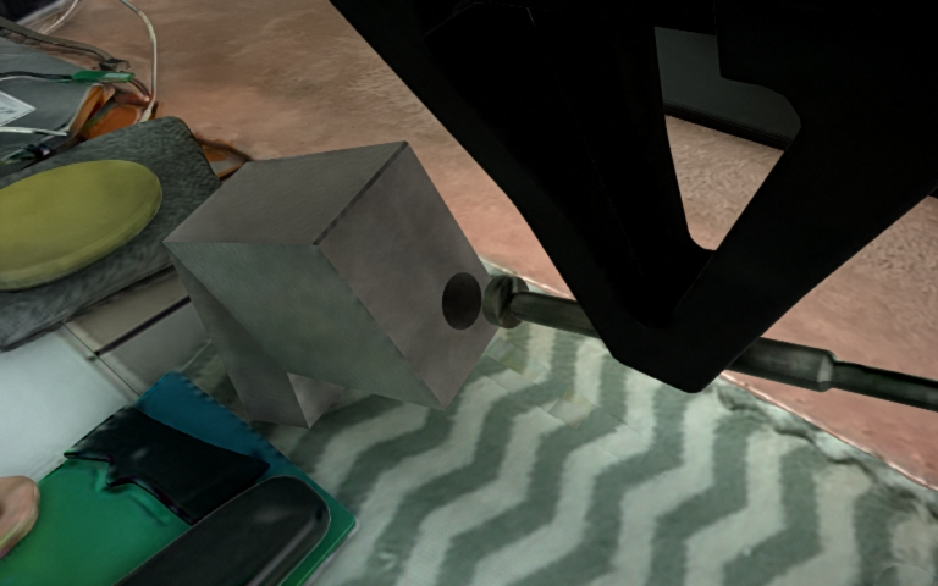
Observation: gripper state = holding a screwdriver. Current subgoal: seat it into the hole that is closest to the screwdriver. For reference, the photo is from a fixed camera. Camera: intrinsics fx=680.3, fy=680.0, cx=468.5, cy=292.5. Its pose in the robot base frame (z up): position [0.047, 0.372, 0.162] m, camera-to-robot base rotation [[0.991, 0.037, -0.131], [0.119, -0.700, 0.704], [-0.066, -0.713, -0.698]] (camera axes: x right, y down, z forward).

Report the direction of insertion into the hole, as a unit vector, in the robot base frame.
[-0.82, 0.43, -0.38]
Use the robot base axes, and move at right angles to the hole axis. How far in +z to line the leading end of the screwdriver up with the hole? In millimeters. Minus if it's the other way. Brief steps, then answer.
Move down in the image ≈ 0.9 mm, along [-0.05, -0.71, -0.70]
Move away from the camera ≈ -2.4 mm, along [0.57, 0.55, -0.61]
z: 0.9 × -0.7 + -2.4 × -0.61 = 0.8 mm
=> +0.8
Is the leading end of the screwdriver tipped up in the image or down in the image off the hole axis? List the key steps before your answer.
Leading end at (497, 299)
50 mm back along its center line: (755, 356)
If it were straight, that would be at (764, 322)
The difference has a component of 34.2 px down in the image
At about 7.04 px/mm, that's 34.2 / 7.04 = 4.9 mm
Its back end leans asin(4.9 / 50) = 6° that way, so its leading end points up in the image
=> up
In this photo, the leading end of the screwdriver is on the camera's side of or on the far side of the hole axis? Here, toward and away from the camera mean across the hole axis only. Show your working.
Leading end at (497, 299), hole at (462, 301)
Gap along the axis ≈ 6.9 mm
Pushed straight in, it lands at (470, 297)
Its miss has a component of 8.1 px away from the camera
Scale that way ≈ 3.41 px/mm
Offset = 8.1 / 3.41 = 2.4 mm
=> far side
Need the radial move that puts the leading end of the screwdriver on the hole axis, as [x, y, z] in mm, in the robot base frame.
[-1.4, -2.0, 0.8]
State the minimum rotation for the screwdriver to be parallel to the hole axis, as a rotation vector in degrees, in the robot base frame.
[-3, -2, 5]
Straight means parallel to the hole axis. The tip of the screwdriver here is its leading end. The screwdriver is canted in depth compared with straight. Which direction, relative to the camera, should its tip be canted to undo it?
Toward the camera
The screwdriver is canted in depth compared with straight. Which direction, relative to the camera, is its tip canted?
Away from the camera
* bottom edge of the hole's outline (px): (459, 330)
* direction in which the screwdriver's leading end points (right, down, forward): [-0.70, -0.15, 0.70]
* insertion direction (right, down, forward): [-0.74, -0.06, 0.67]
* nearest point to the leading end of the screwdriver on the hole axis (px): (489, 303)
